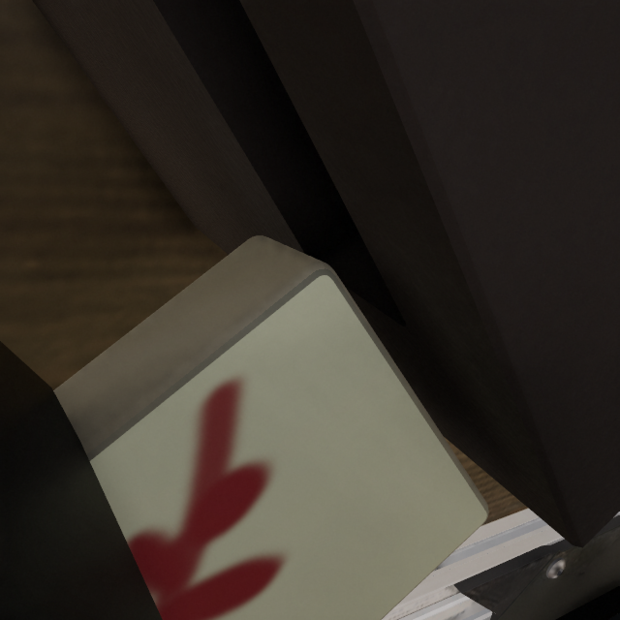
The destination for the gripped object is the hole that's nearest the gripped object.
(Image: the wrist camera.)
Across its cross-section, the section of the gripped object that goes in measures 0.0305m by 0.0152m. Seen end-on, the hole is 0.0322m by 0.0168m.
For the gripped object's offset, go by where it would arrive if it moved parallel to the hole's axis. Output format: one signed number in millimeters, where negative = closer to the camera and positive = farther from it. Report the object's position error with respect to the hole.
7.4

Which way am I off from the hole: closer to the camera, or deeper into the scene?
Deeper into the scene.

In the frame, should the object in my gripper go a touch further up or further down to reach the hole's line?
up
